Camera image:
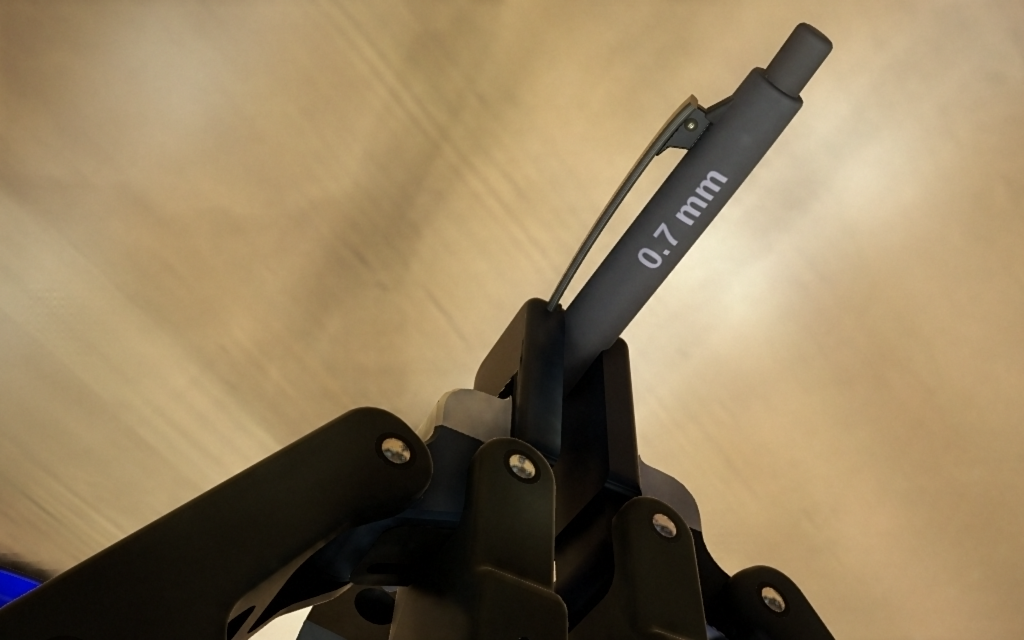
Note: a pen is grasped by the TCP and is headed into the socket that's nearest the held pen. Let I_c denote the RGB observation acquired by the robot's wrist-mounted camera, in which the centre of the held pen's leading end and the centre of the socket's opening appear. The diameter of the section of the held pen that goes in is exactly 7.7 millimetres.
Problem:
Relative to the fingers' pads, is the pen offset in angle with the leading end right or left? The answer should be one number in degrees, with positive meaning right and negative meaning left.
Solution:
-1
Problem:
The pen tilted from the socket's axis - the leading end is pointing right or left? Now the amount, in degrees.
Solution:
left, 8°
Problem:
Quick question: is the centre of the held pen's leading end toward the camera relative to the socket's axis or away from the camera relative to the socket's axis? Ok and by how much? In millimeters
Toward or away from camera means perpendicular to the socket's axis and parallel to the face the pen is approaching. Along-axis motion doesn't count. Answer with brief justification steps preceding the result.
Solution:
Leading end at (387, 584), socket at (376, 606)
Gap along the axis ≈ 6.8 mm
Pushed straight in, it lands at (377, 606)
Its miss has a component of 0.1 px toward the camera
Scale that way ≈ 3.41 px/mm
Offset = 0.1 / 3.41 = 0.0 mm
Answer: 0.0 mm
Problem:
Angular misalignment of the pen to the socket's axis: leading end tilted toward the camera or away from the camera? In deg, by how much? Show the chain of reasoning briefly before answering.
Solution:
If it were straight, the pen would be seen about 47° from end-on
It's seen about 44° from end-on
Its rear end leans 47 - 44 = 3° toward the camera, so its leading end points away from the camera
Answer: away, 3°
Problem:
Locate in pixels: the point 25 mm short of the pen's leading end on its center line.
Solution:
(443, 511)
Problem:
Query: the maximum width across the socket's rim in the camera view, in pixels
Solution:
47 px
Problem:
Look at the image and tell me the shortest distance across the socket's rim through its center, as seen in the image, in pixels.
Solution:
34 px
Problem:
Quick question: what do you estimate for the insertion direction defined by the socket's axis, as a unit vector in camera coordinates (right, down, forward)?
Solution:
[-0.39, 0.80, 0.45]
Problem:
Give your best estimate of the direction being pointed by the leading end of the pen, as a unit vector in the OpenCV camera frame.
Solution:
[-0.50, 0.71, 0.50]
